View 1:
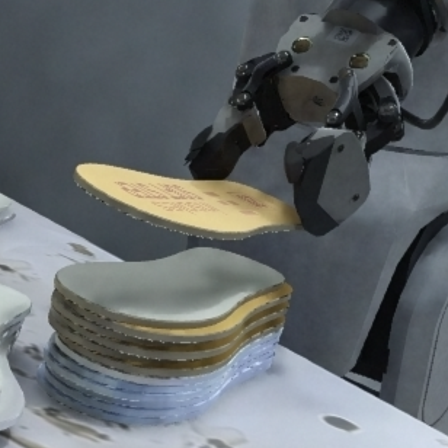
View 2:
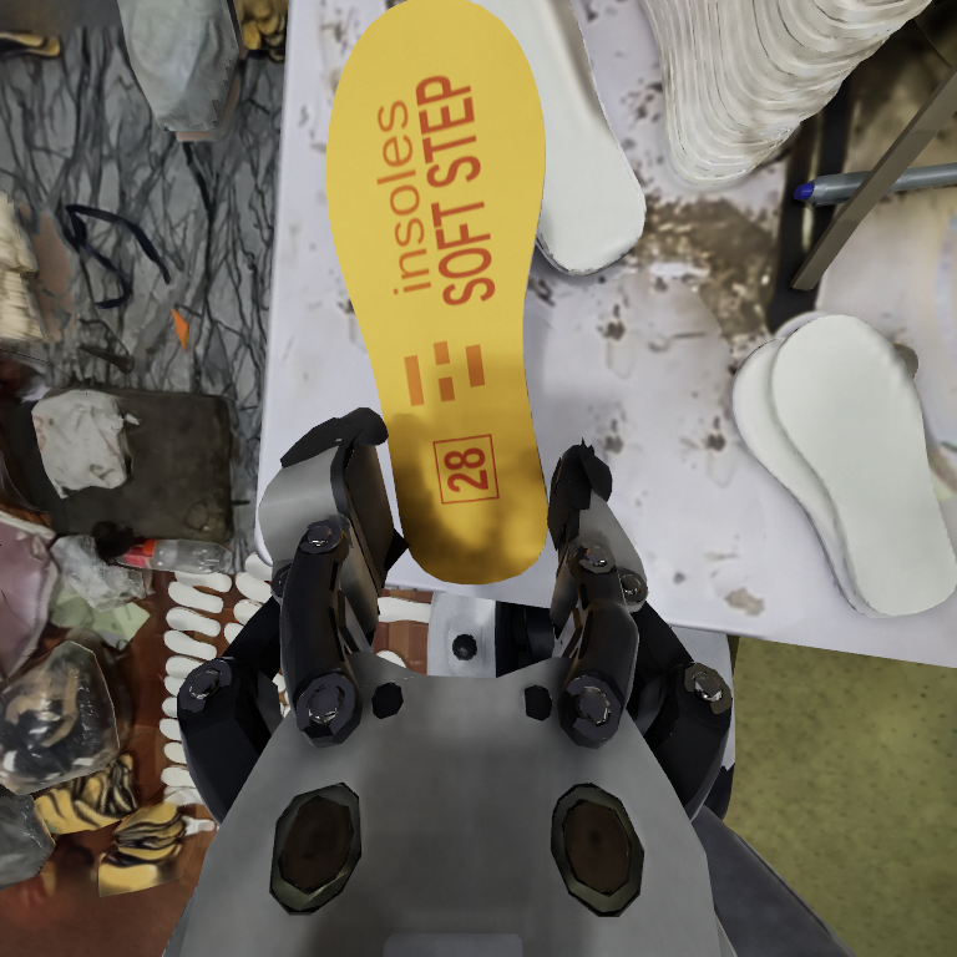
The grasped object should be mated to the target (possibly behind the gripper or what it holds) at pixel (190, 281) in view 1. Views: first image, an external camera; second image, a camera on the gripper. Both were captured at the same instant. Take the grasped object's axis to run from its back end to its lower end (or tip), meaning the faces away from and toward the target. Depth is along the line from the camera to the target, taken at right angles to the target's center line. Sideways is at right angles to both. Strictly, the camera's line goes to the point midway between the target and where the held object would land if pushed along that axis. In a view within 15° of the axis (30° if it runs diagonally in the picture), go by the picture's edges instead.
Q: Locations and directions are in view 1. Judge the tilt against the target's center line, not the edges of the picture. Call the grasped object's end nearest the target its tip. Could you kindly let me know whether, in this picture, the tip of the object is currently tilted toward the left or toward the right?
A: The tip is tilted toward the left.
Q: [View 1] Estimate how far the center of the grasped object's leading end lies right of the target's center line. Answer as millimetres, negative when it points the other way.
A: -1.0
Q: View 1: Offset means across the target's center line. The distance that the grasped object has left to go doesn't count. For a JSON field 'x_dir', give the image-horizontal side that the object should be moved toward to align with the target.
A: right
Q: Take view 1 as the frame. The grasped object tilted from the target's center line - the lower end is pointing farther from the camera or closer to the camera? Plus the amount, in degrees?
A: closer, 1°
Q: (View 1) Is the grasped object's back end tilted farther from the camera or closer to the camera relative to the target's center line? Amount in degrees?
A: farther, 1°
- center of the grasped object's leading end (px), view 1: (210, 210)
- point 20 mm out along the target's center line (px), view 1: (201, 246)
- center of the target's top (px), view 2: (453, 355)
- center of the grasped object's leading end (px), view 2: (440, 324)
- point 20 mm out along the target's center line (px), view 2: (447, 342)
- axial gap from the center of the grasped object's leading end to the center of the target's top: 39.0 mm
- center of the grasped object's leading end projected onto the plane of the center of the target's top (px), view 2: (455, 353)
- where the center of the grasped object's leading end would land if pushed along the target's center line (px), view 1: (188, 281)
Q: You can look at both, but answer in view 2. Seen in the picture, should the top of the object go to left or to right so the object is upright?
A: right
